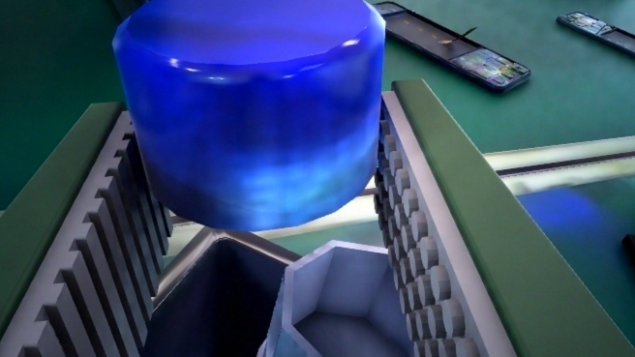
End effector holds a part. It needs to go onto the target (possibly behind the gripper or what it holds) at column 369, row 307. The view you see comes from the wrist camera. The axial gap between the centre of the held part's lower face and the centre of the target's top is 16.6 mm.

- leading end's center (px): x=263, y=152
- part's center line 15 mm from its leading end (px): x=255, y=60
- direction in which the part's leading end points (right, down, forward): [0.01, 0.82, 0.57]
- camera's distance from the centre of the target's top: 8.5 cm
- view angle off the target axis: 42°
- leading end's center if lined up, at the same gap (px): x=402, y=229
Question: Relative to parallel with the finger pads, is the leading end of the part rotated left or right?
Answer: left
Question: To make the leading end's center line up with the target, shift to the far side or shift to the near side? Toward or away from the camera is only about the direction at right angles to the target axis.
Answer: near side
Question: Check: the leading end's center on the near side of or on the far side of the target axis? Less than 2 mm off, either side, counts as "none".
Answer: far side
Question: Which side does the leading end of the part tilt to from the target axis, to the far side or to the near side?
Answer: far side
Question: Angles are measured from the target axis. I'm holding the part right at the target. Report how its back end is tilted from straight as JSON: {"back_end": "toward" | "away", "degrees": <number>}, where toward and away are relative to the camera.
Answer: {"back_end": "toward", "degrees": 3}
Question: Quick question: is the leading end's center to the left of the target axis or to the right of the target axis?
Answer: left
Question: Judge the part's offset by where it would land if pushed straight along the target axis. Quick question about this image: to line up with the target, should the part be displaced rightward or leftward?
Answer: It should be displaced rightward.
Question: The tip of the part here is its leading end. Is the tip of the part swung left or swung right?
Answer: It's swung right.
